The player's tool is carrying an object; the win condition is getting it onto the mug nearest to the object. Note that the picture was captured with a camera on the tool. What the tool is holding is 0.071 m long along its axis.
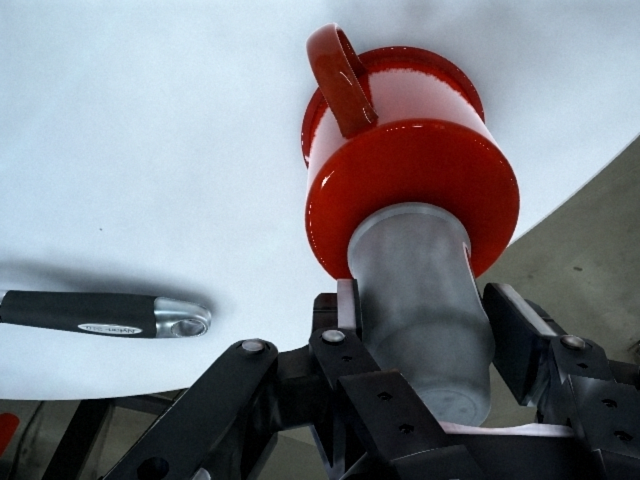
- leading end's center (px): [407, 251]
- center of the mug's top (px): [410, 225]
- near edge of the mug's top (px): [391, 129]
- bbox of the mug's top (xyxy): [306, 126, 517, 303]
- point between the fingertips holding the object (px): [417, 306]
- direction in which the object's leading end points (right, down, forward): [0.03, -0.58, 0.81]
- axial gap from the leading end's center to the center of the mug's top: 0.1 cm
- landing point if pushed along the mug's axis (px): [407, 249]
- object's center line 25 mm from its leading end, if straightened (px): [415, 295]

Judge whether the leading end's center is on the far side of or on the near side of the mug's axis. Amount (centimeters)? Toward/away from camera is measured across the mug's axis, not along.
1.0 cm to the far side

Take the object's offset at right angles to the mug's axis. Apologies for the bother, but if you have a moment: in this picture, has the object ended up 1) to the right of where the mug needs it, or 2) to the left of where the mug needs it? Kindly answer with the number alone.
2

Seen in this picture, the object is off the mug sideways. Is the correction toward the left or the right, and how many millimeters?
Toward the right, 3 mm

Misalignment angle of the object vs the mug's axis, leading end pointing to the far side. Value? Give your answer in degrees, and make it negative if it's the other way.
-1
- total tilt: 1°
